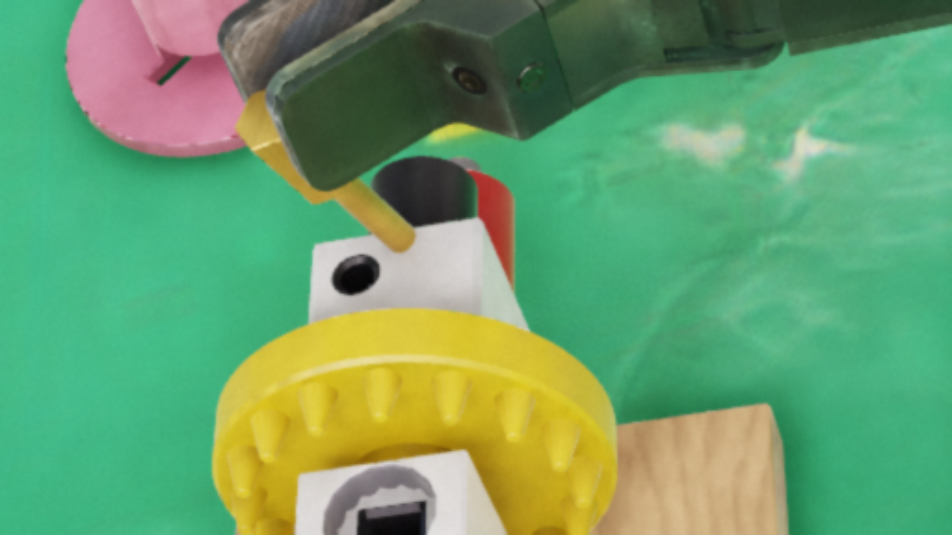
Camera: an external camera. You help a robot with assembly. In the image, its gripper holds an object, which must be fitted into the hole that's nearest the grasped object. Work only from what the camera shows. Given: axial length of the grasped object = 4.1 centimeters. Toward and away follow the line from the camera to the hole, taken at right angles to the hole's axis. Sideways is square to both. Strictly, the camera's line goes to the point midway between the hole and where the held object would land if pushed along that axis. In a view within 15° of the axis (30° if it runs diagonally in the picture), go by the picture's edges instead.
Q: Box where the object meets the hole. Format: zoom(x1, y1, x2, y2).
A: zoom(330, 130, 530, 330)
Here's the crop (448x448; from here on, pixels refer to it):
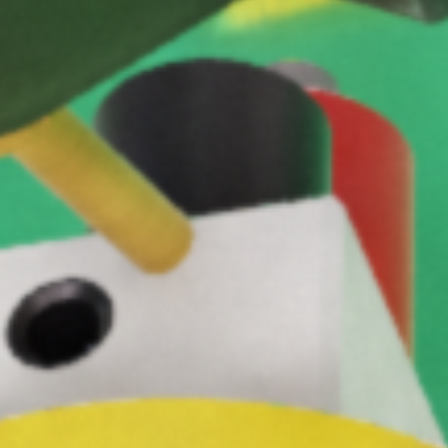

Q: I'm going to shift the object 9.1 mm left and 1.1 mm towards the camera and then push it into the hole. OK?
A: No. Swing the object's top 15 deg right and 3 deg away from the camera, pivoting on its leading end. Then make that move, and slide it straight in.

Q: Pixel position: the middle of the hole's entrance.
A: (59,323)

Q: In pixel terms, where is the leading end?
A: (167,248)

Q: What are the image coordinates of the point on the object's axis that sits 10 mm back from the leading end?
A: (97,183)

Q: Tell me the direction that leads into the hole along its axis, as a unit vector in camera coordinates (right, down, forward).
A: [0.27, 0.61, 0.75]

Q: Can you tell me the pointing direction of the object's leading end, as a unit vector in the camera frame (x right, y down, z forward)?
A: [0.47, 0.44, 0.77]

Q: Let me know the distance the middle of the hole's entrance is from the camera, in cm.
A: 44.5 cm

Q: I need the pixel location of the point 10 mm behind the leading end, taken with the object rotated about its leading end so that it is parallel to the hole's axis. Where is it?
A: (126,159)

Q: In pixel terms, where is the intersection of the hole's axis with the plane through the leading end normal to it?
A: (55,314)
